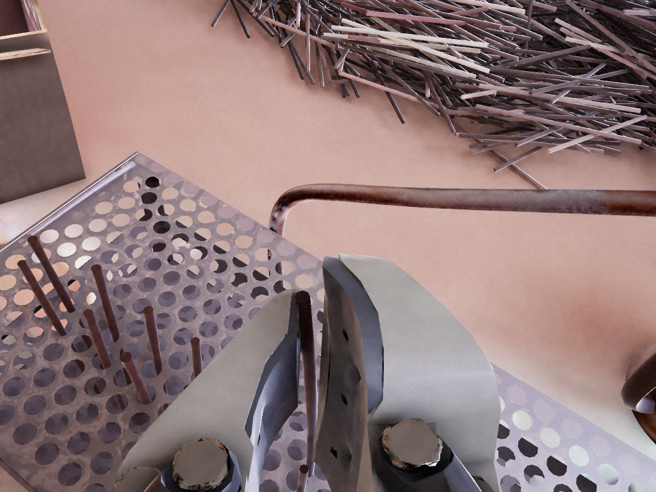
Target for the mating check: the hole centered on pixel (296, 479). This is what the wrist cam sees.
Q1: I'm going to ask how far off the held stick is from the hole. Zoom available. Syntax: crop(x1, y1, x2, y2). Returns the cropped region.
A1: crop(270, 392, 370, 492)
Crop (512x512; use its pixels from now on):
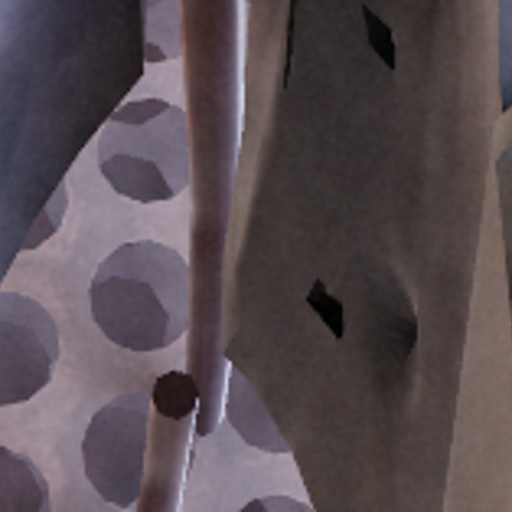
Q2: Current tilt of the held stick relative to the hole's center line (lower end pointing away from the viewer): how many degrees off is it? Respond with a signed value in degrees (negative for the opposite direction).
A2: +1
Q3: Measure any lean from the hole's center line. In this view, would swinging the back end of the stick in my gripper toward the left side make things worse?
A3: Yes
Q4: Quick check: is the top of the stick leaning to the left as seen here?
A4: Yes.
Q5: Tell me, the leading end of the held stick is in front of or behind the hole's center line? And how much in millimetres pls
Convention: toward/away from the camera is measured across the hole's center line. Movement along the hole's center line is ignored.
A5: 3 mm behind
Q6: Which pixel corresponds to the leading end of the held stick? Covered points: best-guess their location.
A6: (203, 415)
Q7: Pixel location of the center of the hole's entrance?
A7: (138, 450)
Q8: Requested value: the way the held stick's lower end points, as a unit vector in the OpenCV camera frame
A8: [-0.01, 0.61, 0.79]
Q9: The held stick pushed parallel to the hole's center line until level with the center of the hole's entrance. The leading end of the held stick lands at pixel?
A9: (202, 420)
